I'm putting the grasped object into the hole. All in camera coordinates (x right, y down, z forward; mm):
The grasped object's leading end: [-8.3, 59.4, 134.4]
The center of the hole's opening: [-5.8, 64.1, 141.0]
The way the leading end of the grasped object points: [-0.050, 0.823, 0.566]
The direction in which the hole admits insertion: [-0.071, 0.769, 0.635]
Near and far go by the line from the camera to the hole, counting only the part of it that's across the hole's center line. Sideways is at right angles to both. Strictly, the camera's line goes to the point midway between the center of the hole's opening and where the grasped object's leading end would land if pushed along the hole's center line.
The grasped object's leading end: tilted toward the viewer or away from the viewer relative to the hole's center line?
toward
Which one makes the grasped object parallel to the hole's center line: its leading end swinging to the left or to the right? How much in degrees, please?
left, 1°
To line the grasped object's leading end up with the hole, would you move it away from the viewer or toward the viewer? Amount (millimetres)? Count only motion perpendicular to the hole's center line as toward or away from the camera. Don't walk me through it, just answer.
away, 2.3 mm
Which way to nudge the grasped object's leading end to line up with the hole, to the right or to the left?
right
